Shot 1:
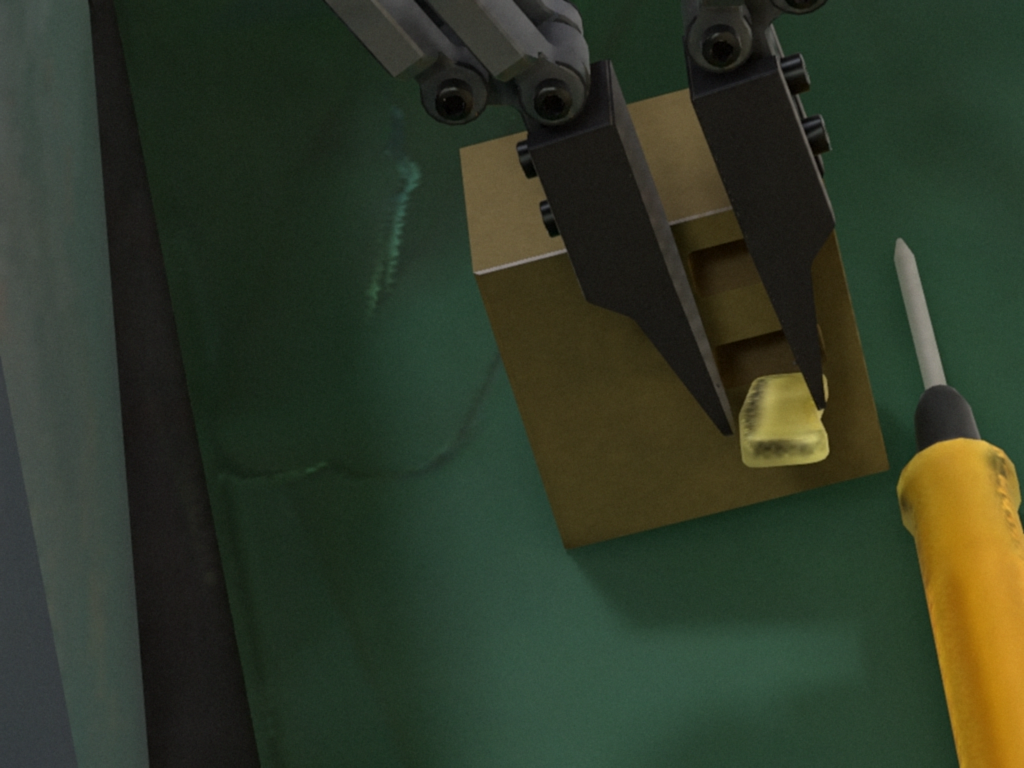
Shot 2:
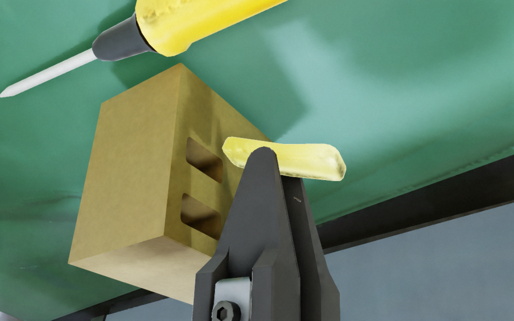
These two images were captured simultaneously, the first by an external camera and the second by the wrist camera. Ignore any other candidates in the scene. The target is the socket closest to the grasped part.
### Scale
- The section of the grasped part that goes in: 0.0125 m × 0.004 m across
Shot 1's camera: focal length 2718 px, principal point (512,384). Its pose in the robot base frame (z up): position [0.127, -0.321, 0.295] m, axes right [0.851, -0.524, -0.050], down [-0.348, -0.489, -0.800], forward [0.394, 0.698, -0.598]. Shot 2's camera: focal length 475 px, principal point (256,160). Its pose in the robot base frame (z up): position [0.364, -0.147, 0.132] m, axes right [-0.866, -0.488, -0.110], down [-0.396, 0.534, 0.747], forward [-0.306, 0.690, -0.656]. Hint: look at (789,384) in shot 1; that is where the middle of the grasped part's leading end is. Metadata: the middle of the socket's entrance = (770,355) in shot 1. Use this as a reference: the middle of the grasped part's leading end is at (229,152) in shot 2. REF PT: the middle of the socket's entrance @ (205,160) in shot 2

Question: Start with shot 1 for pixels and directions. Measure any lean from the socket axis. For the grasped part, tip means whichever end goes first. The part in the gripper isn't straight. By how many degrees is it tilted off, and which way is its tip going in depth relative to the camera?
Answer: 22.5°, tip away from the camera
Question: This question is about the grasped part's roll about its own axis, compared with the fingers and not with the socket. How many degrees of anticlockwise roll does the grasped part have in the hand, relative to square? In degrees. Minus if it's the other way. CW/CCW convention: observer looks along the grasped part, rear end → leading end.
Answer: -10.8
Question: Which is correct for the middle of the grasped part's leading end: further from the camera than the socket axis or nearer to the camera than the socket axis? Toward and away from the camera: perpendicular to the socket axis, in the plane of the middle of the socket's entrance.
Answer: nearer
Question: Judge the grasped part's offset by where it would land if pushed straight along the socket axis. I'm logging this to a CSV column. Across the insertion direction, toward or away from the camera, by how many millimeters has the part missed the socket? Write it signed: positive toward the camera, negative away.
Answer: 1.5
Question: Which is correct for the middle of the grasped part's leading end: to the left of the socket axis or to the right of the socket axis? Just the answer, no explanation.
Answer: right
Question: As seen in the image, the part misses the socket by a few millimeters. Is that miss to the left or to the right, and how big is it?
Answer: To the right, 1.8 mm
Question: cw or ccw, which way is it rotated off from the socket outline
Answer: cw
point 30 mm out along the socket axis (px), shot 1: (800,472)
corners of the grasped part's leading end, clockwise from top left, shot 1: (754,375), (821,369), (824,393), (757,400)
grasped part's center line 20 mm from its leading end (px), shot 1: (783,422)
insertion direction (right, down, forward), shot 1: [-0.07, -0.59, 0.80]
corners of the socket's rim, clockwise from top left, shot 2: (187,135), (223,160), (222,185), (185,161)
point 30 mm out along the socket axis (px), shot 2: (290,128)
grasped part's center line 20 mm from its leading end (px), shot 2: (289,159)
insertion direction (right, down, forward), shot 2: [-0.83, 0.29, 0.47]
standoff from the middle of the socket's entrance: 10.4 mm
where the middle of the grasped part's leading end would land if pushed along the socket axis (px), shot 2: (201,162)
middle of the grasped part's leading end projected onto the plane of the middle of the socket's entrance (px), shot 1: (779,345)
